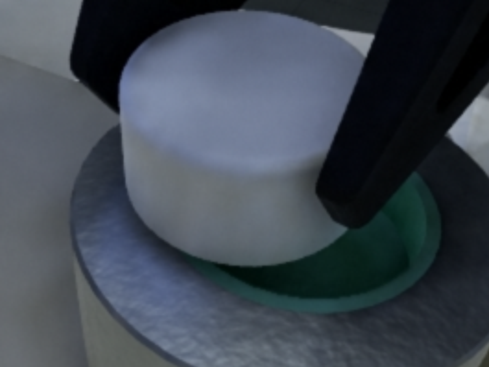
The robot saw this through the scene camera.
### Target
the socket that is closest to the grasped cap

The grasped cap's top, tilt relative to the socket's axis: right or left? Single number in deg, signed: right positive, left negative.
-2
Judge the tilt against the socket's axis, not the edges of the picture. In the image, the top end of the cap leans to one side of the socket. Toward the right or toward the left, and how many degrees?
Toward the left, 2°
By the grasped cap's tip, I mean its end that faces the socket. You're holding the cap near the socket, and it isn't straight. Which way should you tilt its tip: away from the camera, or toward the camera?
toward
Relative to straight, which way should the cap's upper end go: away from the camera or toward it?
Its upper end should go away from the camera.
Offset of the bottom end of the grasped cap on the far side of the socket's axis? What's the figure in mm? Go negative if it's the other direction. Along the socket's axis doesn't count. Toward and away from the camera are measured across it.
0
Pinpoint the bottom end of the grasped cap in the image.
x=246, y=170
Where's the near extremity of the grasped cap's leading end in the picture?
x=227, y=265
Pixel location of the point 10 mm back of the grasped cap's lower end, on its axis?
x=250, y=109
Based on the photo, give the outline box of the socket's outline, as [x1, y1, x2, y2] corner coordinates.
[175, 125, 426, 298]
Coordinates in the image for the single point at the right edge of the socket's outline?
x=426, y=218
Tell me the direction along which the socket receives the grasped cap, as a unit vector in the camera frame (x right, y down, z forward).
[-0.14, 0.84, 0.53]
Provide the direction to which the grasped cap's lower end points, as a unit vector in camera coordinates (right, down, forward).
[-0.09, 0.79, 0.61]
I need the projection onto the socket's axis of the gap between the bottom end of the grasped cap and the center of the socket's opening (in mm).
3
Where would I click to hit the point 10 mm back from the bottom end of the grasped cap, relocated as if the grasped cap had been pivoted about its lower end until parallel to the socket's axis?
x=255, y=105
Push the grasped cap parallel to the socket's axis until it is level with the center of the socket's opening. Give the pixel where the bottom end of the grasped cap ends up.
x=244, y=190
